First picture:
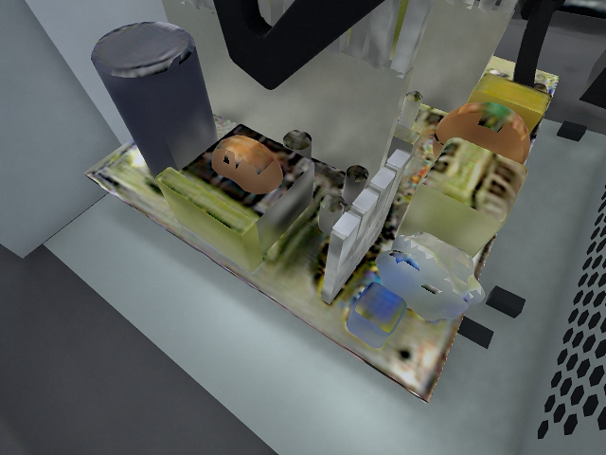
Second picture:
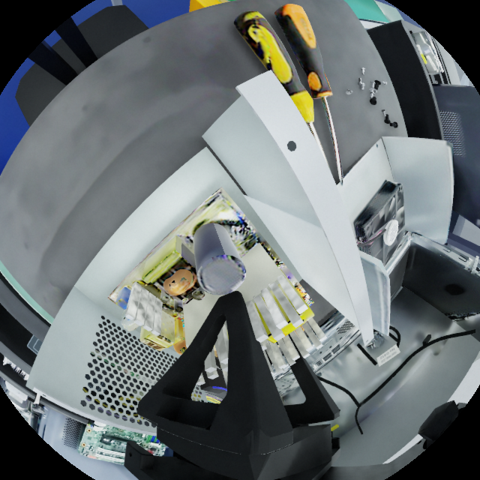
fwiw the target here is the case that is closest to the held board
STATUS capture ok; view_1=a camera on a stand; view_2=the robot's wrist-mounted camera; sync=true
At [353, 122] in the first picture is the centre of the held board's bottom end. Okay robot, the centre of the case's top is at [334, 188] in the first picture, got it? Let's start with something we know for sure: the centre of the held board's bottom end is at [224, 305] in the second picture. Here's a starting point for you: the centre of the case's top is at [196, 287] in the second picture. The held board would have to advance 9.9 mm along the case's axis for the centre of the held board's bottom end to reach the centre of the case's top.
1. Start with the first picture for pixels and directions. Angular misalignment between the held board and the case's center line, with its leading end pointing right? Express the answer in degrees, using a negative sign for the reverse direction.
-6
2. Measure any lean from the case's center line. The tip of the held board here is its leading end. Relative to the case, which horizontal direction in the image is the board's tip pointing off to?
Left
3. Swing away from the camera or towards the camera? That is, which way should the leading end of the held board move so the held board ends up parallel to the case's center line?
towards
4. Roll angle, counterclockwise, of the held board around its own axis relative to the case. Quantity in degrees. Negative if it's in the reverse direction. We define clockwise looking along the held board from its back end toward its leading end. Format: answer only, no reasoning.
2
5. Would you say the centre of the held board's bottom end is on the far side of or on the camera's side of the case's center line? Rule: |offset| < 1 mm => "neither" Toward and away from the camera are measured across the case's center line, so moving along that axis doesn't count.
far side
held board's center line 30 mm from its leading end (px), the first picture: [368, 34]
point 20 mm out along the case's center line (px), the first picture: [333, 141]
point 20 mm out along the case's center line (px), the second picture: [200, 304]
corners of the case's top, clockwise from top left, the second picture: [206, 145], [303, 278], [197, 362], [73, 285]
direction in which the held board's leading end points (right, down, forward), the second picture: [-0.26, -0.43, 0.86]
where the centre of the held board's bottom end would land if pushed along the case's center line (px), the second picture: [220, 297]
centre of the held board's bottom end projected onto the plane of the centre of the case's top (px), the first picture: [352, 144]
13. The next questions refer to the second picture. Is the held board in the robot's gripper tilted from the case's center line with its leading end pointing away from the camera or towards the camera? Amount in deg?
towards, 4°
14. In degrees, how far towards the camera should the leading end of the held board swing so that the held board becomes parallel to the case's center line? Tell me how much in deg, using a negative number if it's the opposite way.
-4
